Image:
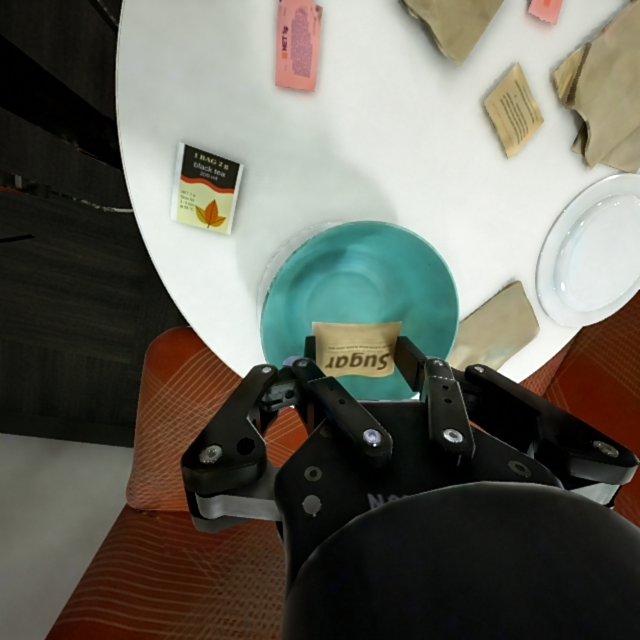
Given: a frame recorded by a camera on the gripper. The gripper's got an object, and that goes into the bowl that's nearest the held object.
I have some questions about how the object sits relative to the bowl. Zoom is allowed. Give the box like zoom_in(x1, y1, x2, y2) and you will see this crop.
zoom_in(160, 160, 540, 540)
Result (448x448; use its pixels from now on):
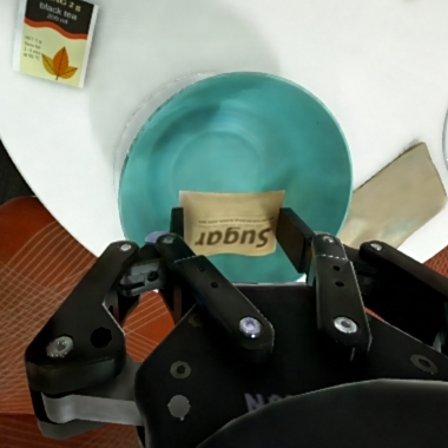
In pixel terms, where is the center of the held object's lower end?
(229, 227)
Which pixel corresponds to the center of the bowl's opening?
(243, 202)
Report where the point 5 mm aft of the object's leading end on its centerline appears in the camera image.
(230, 231)
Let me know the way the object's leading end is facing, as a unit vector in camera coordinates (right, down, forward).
[-0.03, -0.35, 0.94]
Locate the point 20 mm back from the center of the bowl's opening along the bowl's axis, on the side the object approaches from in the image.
(254, 212)
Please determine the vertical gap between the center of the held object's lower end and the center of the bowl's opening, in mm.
20.5 mm
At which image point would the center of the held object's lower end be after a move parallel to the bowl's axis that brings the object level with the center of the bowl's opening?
(220, 215)
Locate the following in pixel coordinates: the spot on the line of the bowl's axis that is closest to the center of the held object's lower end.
(254, 213)
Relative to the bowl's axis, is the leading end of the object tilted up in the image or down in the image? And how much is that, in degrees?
Up, 4°
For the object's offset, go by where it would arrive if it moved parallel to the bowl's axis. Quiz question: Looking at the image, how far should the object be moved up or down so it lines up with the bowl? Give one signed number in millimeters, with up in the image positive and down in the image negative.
+8.4 mm
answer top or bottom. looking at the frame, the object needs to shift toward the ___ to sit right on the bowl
top
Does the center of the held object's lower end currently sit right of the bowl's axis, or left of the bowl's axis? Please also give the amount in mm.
Left, 16.3 mm
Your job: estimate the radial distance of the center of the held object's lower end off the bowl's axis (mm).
18.3 mm
